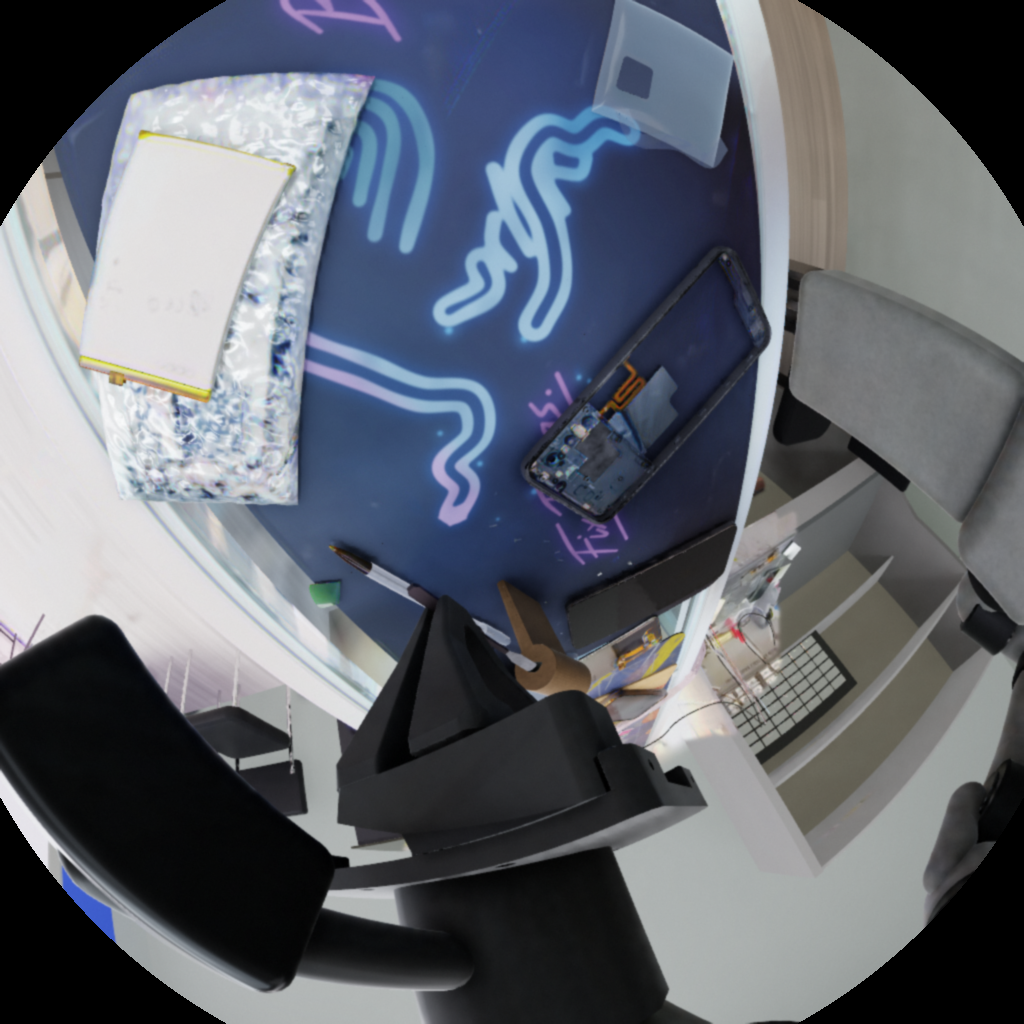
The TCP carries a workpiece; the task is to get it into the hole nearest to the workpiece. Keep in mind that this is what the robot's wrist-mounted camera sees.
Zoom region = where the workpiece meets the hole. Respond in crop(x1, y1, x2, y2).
crop(480, 620, 580, 720)
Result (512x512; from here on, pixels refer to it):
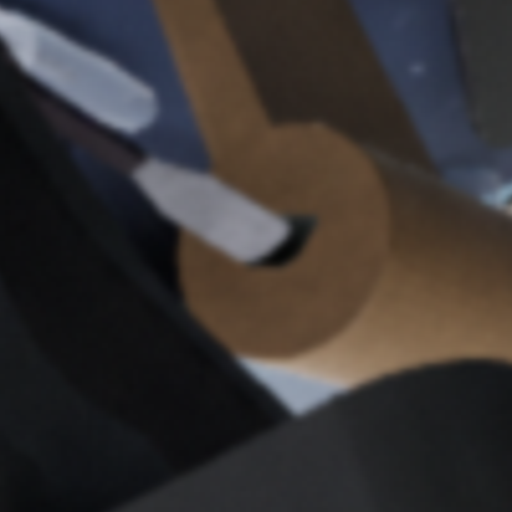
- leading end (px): [272, 247]
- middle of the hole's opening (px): [281, 241]
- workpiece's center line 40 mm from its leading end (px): [42, 102]
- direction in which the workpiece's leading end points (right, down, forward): [0.53, 0.59, 0.61]
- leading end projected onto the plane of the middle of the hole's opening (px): [320, 265]

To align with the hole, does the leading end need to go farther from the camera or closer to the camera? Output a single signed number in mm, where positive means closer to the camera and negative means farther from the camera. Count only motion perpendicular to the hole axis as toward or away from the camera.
-6

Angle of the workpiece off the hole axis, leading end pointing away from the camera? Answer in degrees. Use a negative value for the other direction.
-1.4

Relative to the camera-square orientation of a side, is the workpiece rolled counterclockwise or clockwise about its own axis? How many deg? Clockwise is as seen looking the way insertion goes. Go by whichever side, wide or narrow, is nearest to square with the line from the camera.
clockwise, 25.0 degrees

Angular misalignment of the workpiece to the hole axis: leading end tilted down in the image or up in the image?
down
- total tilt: 6.3 degrees
